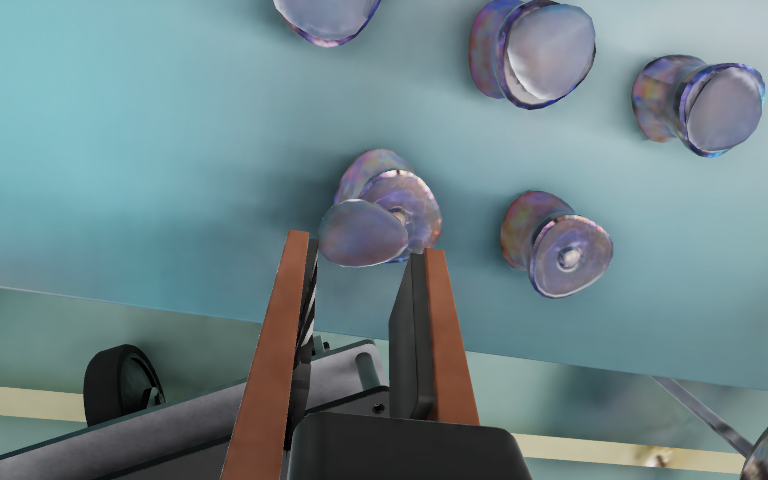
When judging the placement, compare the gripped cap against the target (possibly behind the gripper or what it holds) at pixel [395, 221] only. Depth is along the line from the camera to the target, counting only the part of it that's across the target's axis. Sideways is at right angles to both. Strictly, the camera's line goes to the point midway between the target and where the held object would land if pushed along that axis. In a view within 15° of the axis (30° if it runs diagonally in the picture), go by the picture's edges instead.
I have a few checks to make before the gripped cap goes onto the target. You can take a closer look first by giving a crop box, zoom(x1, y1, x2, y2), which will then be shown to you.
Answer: zoom(190, 90, 470, 370)
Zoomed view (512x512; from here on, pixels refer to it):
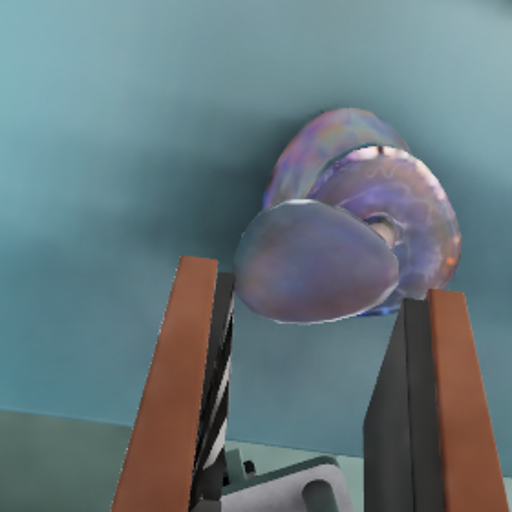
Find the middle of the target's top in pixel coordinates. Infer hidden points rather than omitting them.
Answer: (375, 241)
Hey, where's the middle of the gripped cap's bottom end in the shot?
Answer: (312, 263)
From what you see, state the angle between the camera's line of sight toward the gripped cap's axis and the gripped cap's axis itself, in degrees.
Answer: 43.8°
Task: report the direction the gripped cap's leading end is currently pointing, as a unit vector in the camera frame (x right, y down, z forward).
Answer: [-0.01, -0.70, 0.71]
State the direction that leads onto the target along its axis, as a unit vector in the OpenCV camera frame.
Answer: [-0.20, -0.37, 0.91]
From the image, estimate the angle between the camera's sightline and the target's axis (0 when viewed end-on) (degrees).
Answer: 23.8°
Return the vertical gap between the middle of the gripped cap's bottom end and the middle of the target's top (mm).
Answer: 6 mm
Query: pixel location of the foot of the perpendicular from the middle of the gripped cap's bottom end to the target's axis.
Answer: (386, 258)
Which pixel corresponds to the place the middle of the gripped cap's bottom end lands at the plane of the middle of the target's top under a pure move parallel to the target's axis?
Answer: (304, 245)
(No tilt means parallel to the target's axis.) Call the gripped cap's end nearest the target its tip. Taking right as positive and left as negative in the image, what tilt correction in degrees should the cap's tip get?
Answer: -18.9°
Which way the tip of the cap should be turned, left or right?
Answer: It should be turned to the left.
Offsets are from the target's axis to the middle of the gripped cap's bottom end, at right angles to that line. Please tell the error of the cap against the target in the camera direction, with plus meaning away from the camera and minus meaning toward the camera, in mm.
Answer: -4 mm
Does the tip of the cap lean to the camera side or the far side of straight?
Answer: It leans to the camera side, by 16.2°.
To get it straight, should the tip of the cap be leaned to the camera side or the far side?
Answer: Lean it 16.2° to the far side.
